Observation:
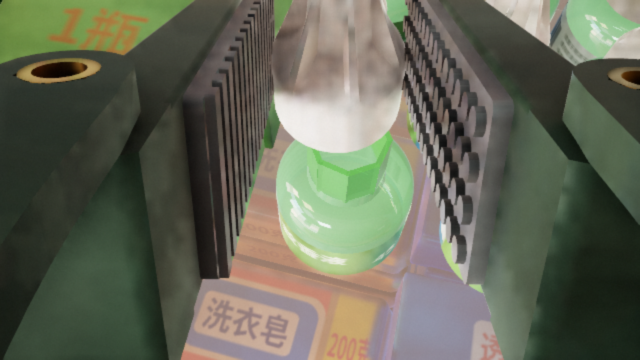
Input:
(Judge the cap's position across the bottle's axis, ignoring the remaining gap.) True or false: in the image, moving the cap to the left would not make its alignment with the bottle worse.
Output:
False

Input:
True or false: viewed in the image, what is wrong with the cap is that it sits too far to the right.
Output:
False

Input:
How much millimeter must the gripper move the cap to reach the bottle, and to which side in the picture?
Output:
3.8 mm to the right

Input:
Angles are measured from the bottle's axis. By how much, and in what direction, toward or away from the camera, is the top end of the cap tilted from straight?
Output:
1.6° toward the camera

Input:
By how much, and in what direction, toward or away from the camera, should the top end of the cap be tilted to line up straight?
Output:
1.6° away from the camera

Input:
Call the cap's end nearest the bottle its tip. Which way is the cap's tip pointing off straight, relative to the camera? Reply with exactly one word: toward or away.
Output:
away

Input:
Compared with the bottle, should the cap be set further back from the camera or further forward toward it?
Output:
Further back

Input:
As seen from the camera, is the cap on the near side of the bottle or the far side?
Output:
near

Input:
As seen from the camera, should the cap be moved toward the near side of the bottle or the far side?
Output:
far
